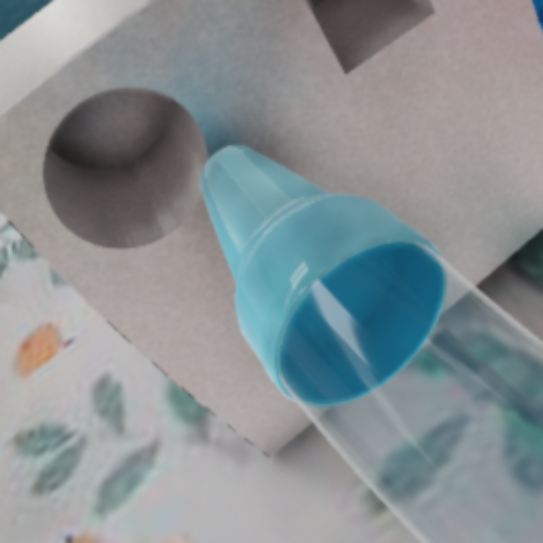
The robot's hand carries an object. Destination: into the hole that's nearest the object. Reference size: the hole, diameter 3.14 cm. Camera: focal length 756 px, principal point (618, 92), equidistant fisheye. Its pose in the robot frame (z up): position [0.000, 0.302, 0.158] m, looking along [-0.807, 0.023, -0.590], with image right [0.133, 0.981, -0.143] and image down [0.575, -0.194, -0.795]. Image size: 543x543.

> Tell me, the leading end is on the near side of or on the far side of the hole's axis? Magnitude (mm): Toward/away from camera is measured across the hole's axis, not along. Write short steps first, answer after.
Leading end at (228, 173), hole at (127, 171)
Gap along the axis ≈ 3.7 mm
Pushed straight in, it lands at (223, 164)
Its miss has a component of 39.9 px to the far side
Scale that way ≈ 4.86 px/mm
Offset = 39.9 / 4.86 = 8.2 mm
Answer: Far side, 8.2 mm
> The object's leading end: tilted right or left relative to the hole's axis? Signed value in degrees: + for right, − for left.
-5
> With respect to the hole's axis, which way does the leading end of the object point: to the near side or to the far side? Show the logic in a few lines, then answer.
Leading end at (228, 173)
50 mm back along its center line: (384, 345)
If it were straight, that would be at (343, 337)
The difference has a component of 32.7 px to the far side
At about 5.06 px/mm, that's 32.7 / 5.06 = 6.5 mm
Its rear end leans asin(6.5 / 50) = 7° that way, so its leading end points to the near side
Answer: Near side
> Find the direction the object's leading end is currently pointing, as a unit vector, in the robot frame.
[-0.75, -0.65, 0.14]
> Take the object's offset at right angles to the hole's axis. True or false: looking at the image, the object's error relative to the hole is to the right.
True
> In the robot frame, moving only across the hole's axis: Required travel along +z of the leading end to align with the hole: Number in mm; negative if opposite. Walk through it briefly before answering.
Move right ≈ -16.8 mm, along [-0.59, 0.81, -0.07]
Move to the far side ≈ -8.2 mm, along [0.04, -0.06, -1.00]
z: -16.8 × -0.07 + -8.2 × -1.0 = 9.4 mm
Answer: +9.4
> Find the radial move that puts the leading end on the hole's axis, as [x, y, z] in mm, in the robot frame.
[9.5, -13.1, 9.4]
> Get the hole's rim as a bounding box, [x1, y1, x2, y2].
[43, 87, 208, 248]
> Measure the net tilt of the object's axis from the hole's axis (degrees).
9°
